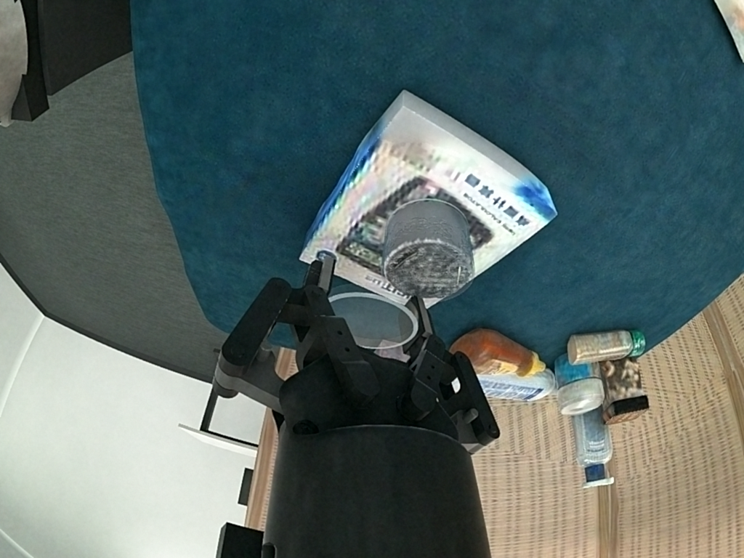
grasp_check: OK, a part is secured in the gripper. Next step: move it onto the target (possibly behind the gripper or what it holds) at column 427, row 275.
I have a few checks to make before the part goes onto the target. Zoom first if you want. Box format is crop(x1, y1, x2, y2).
crop(230, 150, 520, 440)
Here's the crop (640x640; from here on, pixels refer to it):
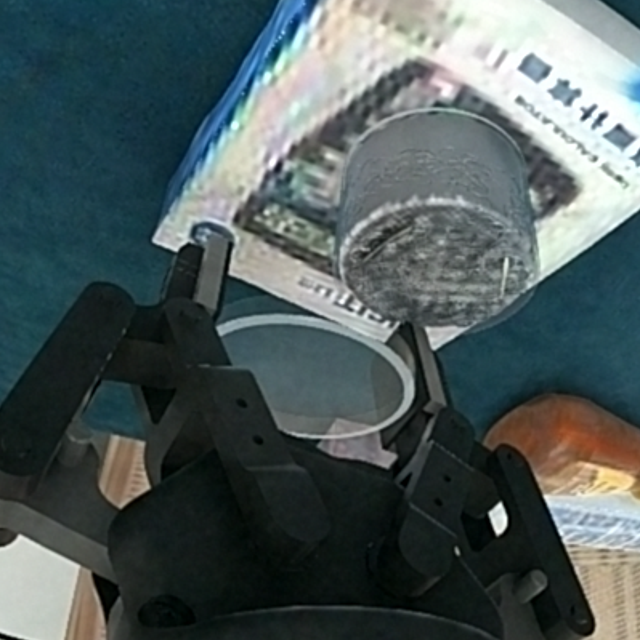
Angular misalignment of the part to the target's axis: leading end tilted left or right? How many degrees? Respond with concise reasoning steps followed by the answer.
Leading end at (304, 363)
10 mm back along its center line: (299, 395)
If it were straight, that would be at (300, 395)
The difference has a component of 1.2 px left
At about 3.81 px/mm, that's 1.2 / 3.81 = 0.3 mm
Its back end leans asin(0.3 / 10) = 2° that way, so its leading end points right
Answer: Right, 2°
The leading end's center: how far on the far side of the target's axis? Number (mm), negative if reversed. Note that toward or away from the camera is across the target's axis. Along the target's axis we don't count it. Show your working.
Leading end at (304, 363), target at (436, 277)
Gap along the axis ≈ 23.5 mm
Pushed straight on, it lands at (313, 296)
Its miss has a component of 26.2 px farther from the camera
Scale that way ≈ 2.25 px/mm
Offset = 26.2 / 2.25 = 11.6 mm
Answer: 11.6
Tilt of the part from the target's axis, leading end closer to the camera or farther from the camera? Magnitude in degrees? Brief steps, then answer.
If it were straight, the part would be seen about 57° from end-on
It's seen about 57° from end-on
Its back end leans 57 - 57 = 0°
Answer: 0°
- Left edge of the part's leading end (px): (198, 352)
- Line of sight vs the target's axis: 50°
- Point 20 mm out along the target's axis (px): (436, 337)
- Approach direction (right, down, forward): [0.10, -0.77, 0.63]
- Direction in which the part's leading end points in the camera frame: [0.14, -0.76, 0.63]
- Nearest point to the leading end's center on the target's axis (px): (436, 348)
